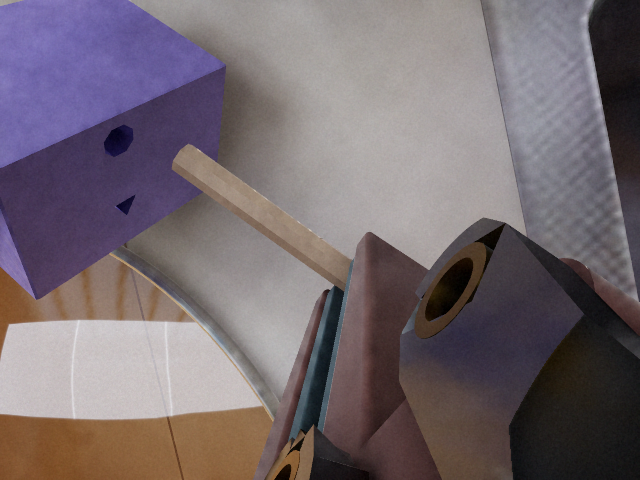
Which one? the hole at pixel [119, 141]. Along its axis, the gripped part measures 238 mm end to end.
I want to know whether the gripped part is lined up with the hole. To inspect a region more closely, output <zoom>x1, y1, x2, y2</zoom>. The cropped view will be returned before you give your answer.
<zoom>20, 0, 350, 330</zoom>
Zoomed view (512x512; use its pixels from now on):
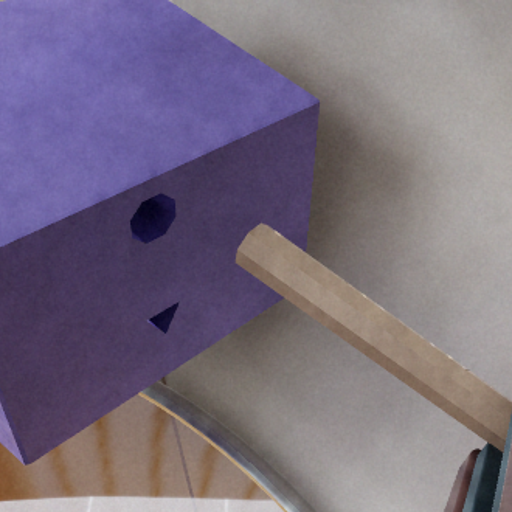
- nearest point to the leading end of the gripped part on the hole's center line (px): (265, 304)
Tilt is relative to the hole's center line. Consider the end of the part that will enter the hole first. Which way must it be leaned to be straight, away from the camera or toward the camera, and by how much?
Away from the camera, 11°
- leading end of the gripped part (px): (251, 243)
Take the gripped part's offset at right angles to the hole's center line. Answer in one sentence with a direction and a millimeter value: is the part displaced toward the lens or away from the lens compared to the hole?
It is displaced 12.9 mm toward the lens.
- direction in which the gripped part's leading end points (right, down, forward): [-0.81, -0.58, 0.04]
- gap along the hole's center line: 0.0243 m
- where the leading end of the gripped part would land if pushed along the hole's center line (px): (128, 152)
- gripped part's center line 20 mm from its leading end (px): (373, 330)
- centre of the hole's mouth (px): (153, 218)
